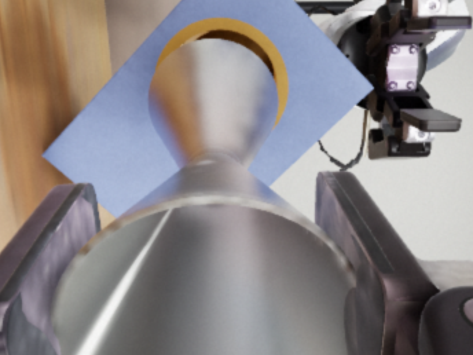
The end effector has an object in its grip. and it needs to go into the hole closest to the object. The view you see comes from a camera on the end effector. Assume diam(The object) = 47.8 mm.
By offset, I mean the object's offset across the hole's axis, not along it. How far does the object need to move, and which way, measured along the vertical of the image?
2 mm toward the top

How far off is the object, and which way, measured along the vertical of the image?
2 mm toward the bottom

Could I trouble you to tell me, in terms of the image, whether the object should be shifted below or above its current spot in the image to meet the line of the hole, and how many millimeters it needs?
Above, 2 mm

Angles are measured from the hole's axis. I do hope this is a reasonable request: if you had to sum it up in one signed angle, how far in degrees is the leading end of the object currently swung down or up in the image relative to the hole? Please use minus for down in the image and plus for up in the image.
+6°

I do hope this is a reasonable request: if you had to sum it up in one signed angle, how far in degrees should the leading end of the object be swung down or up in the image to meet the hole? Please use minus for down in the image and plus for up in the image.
-6°

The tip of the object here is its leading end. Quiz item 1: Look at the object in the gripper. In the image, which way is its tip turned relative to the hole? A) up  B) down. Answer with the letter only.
A

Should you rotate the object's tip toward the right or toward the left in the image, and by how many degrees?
Toward the right, 5°
